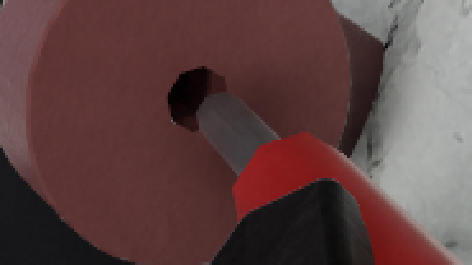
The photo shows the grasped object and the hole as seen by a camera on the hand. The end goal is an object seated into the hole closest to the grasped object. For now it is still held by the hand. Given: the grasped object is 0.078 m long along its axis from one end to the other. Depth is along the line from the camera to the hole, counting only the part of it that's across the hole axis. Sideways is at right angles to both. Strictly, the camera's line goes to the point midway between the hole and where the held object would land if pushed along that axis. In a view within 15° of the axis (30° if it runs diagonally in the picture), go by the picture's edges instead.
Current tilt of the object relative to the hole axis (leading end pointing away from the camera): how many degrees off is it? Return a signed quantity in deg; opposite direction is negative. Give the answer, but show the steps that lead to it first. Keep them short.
Leading end at (211, 104)
30 mm back along its center line: (276, 175)
If it were straight, that would be at (297, 154)
The difference has a component of 7.9 px nearer to the camera
At about 6.67 px/mm, that's 7.9 / 6.67 = 1.2 mm
Its rear end leans asin(1.2 / 30) = 2° that way, so its leading end points further from the camera
So: 2
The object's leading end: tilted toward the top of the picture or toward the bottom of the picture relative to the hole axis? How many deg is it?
Up, 7°
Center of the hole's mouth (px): (198, 99)
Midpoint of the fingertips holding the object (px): (352, 248)
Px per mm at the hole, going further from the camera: 5.9
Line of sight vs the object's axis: 24°
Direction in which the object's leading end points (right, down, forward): [-0.36, -0.19, 0.92]
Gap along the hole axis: 6.0 mm
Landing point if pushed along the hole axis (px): (196, 96)
